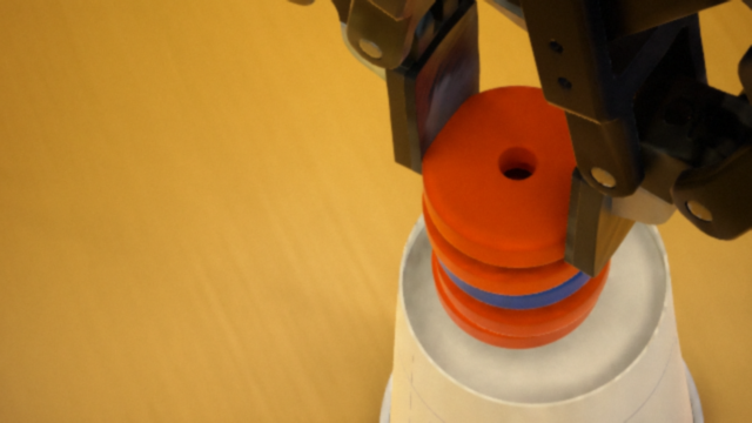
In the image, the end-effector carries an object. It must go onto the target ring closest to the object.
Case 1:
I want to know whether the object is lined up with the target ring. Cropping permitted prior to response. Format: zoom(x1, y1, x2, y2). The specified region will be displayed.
zoom(320, 20, 660, 360)
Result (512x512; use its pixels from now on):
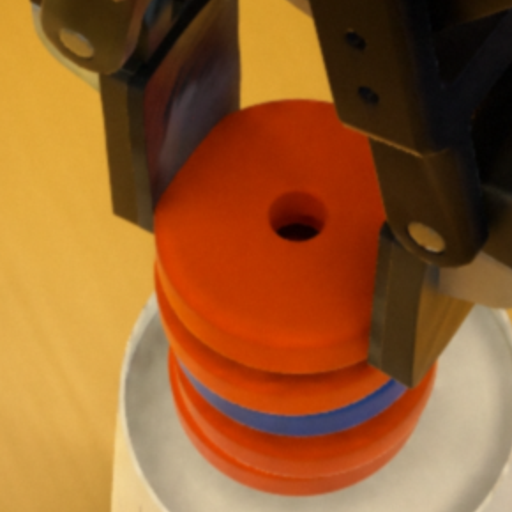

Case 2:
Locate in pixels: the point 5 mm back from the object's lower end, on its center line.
x=297, y=234

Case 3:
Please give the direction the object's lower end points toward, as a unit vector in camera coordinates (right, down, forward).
[0.06, 0.48, 0.87]

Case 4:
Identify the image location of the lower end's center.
x=296, y=253

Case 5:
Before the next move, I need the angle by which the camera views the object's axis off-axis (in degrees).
30°

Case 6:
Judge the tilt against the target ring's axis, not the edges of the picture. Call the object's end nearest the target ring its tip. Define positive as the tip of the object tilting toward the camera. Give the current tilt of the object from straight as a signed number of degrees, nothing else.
4

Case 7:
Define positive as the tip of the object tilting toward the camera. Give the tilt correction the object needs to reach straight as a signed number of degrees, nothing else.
-4

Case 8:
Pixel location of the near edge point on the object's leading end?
x=305, y=378

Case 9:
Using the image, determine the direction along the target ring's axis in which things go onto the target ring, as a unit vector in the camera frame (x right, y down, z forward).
[0.10, 0.42, 0.90]

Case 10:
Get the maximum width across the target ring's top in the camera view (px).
277 px

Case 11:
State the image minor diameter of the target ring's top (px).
249 px

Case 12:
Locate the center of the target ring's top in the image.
x=292, y=261
